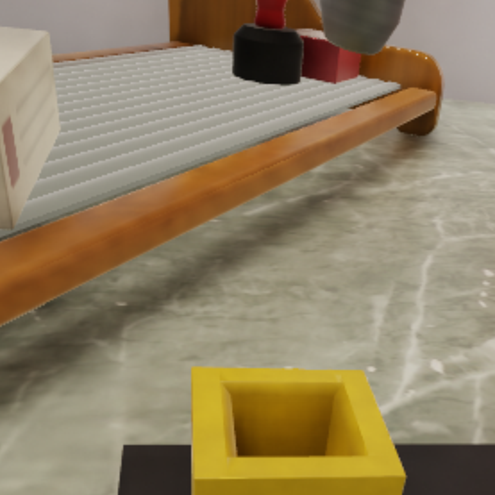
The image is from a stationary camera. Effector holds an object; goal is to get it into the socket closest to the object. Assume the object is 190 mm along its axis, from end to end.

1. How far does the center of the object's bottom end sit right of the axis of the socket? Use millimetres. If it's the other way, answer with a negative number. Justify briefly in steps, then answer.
Bottom at (351, 45), socket at (290, 416)
Gap along the axis ≈ 42.3 mm
Pushed straight in, it lands at (308, 405)
Its miss has a component of 17.1 px right
Scale that way ≈ 7.34 px/mm
Offset = 17.1 / 7.34 = 2.3 mm
Answer: 2.3
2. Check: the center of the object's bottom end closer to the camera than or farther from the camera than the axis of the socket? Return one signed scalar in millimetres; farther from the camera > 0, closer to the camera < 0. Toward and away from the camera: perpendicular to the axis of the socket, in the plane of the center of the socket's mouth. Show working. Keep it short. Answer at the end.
Bottom at (351, 45), socket at (290, 416)
Gap along the axis ≈ 42.3 mm
Pushed straight in, it lands at (308, 405)
Its miss has a component of 13.3 px farther from the camera
Scale that way ≈ 3.99 px/mm
Offset = 13.3 / 3.99 = 3.3 mm
Answer: 3.3
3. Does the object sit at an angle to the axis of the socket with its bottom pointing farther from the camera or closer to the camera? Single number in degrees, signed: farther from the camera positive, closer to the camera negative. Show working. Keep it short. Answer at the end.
If it were straight, the object would be seen about 84° from end-on
It's seen about 79° from end-on
Its tail end leans 84 - 79 = 5° closer to the camera, so its bottom points farther from the camera
Answer: 5
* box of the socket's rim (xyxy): [224, 382, 364, 454]
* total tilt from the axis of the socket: 9°
